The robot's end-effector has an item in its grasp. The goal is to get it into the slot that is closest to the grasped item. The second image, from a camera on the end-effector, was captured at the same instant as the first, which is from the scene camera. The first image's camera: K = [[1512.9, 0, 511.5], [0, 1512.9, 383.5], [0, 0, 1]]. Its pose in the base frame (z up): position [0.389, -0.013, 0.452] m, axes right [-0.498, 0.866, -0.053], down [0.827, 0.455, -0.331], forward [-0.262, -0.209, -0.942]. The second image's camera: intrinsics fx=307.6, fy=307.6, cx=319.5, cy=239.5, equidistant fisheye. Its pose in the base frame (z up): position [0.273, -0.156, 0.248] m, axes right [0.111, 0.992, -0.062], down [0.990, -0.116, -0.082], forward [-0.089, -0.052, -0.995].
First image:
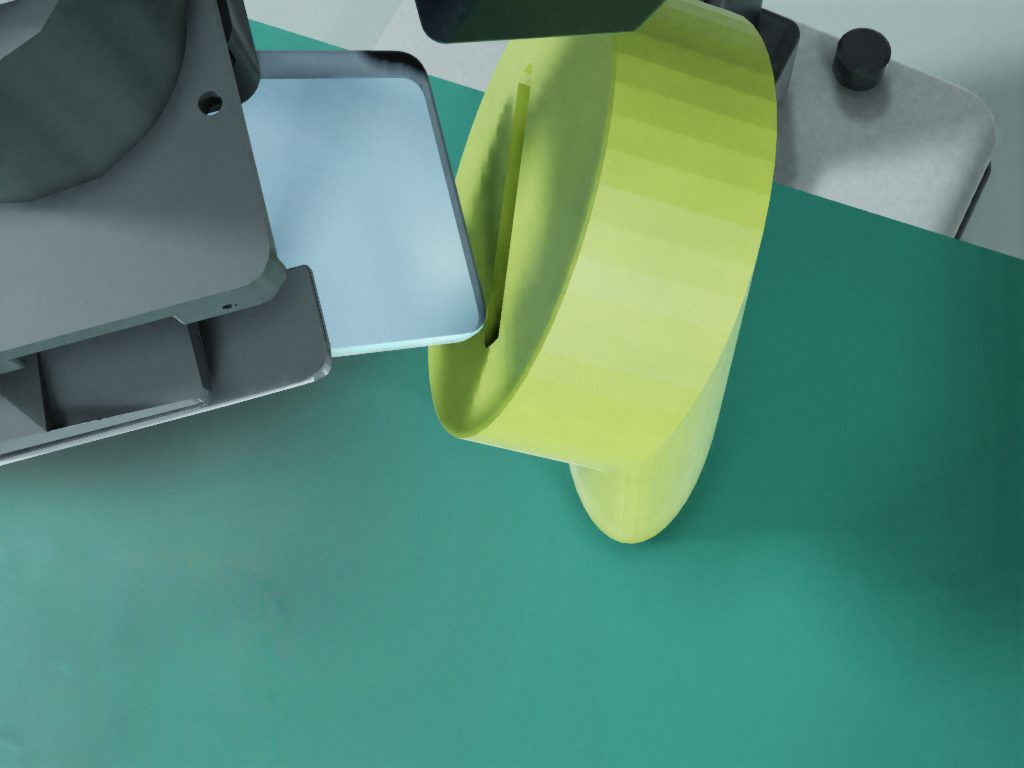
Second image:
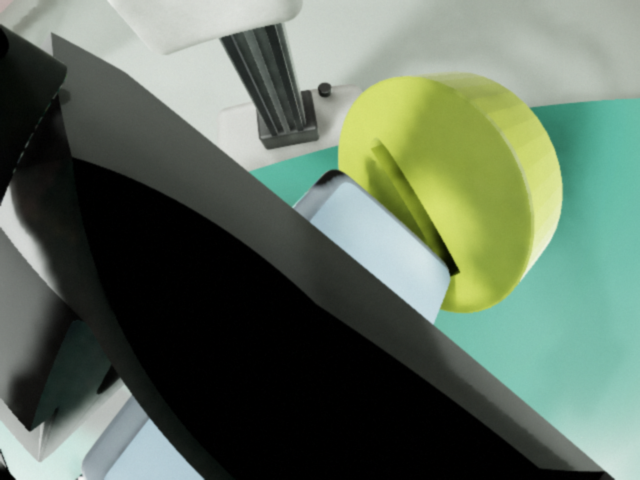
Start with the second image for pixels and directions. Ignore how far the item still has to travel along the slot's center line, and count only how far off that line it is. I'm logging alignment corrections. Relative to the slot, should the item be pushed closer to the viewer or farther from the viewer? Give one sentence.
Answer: It should be pushed closer to the viewer.
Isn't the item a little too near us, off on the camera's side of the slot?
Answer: No
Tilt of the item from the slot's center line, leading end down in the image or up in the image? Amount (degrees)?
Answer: Up, 22°
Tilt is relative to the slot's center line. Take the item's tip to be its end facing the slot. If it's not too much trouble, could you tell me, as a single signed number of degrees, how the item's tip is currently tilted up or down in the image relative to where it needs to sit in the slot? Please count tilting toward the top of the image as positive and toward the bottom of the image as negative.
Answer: +22°
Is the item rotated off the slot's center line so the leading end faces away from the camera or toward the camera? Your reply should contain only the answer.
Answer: Away
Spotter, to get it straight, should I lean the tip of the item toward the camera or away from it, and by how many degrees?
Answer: Toward the camera, 10°
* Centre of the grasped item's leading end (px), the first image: (453, 192)
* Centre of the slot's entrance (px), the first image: (509, 201)
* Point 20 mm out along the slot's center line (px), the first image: (436, 180)
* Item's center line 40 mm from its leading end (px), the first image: (310, 200)
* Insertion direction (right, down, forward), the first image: [0.92, 0.22, 0.31]
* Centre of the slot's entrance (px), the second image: (414, 205)
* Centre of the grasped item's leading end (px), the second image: (394, 220)
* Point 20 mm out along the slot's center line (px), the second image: (386, 221)
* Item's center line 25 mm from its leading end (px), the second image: (371, 258)
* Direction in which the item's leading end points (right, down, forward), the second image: [0.52, -0.67, 0.53]
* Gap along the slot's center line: 14.8 mm
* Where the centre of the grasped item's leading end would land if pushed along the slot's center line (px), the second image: (414, 209)
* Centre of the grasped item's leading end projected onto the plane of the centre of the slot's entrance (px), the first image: (506, 207)
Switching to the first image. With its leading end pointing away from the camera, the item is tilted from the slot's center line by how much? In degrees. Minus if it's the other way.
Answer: 18
